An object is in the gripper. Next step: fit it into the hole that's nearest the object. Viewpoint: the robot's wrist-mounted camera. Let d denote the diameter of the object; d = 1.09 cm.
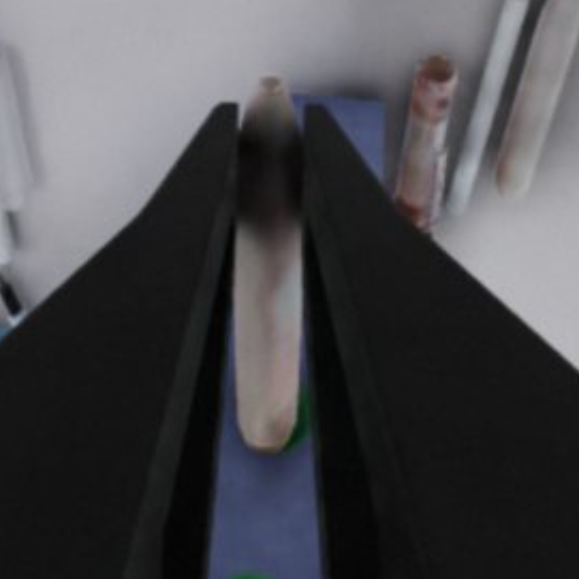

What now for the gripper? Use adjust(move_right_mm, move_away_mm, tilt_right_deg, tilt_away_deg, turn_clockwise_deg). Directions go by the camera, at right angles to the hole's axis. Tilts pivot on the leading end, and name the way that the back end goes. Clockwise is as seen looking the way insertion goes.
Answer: adjust(2.0, 3.0, -2, -2, 0)

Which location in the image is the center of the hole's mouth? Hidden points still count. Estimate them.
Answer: (277, 412)

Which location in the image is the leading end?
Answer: (267, 426)

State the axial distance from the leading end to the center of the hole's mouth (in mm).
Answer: 1.8

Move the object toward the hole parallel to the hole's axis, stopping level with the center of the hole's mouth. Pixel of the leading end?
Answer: (267, 431)

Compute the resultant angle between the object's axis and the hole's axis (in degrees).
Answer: 2
